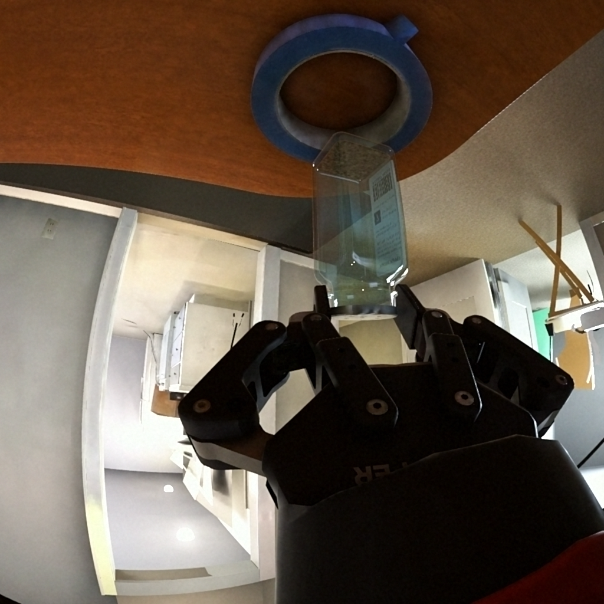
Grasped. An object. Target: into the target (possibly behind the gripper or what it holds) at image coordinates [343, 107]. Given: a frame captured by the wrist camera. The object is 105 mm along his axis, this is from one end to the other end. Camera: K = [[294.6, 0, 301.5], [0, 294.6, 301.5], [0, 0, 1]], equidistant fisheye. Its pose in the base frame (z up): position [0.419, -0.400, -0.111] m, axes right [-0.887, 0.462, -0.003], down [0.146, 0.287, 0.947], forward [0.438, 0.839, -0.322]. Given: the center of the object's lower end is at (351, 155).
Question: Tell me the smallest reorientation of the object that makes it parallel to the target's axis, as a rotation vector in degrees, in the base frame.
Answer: [10, -5, 0]
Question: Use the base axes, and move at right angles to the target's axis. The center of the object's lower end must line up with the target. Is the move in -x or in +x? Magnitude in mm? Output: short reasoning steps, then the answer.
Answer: Move right ≈ -0.2 mm, along [-0.97, 0.25, 0.00]
Move away from the camera ≈ -33.2 mm, along [0.25, 0.97, 0.00]
x: -0.2 × -0.97 + -33.2 × 0.25 = -8.1 mm
So: -x, 8.1 mm
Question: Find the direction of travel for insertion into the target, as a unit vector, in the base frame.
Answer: [0.00, 0.00, -1.00]
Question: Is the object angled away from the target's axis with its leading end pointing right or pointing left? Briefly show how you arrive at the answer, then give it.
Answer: Leading end at (351, 155)
50 mm back along its center line: (356, 223)
If it were straight, that would be at (359, 215)
The difference has a component of 3.6 px left
At about 1.74 px/mm, that's 3.6 / 1.74 = 2.1 mm
Its rear end leans asin(2.1 / 50) = 2° that way, so its leading end points right
So: Right
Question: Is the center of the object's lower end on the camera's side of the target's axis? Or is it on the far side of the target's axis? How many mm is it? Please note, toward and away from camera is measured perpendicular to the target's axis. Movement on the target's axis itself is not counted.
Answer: Far side, 33.2 mm
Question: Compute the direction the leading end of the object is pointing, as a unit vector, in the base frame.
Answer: [-0.09, -0.17, -0.98]
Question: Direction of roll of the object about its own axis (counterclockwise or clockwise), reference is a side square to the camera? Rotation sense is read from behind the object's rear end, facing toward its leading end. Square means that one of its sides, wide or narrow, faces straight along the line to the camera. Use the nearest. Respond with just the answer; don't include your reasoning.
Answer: Clockwise
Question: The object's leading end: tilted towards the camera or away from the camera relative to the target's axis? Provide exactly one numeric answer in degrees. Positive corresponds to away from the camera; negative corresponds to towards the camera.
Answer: -11
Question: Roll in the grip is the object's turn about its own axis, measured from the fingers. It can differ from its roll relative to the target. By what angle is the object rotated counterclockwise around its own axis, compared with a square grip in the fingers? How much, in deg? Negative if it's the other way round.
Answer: -21
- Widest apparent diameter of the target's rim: 130 px
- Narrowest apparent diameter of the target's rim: 100 px
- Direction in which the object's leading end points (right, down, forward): [0.00, -0.99, 0.14]
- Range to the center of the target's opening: 18.6 cm
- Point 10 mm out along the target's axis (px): (345, 116)
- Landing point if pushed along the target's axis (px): (350, 146)
